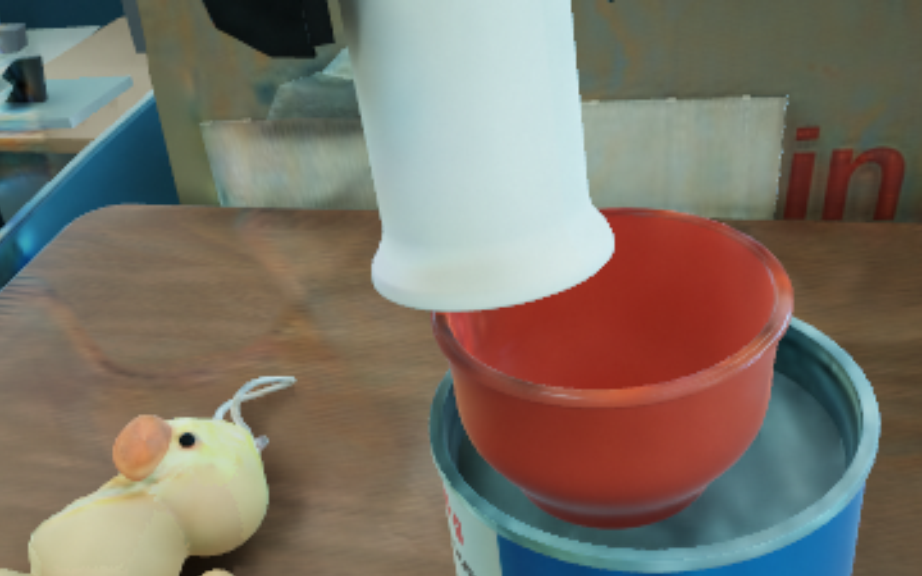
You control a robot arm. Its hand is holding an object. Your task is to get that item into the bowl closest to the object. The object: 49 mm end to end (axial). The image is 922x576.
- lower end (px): [491, 261]
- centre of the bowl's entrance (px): [605, 290]
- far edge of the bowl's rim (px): [594, 213]
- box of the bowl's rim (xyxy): [446, 212, 774, 386]
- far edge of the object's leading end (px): [494, 220]
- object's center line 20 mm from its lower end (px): [467, 98]
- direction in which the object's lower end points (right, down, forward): [0.19, 0.87, 0.46]
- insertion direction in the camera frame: [0.16, 0.78, 0.60]
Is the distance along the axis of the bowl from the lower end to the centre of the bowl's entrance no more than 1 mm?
no
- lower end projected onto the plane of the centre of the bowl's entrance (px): [500, 342]
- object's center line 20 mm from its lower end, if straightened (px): [475, 106]
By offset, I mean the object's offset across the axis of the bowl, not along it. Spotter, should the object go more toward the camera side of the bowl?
No
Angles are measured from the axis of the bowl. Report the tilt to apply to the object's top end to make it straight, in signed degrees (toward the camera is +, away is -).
+9°
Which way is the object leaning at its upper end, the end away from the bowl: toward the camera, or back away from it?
Back away from it
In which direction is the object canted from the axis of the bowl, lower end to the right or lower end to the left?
right
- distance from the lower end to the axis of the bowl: 17.3 mm
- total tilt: 9°
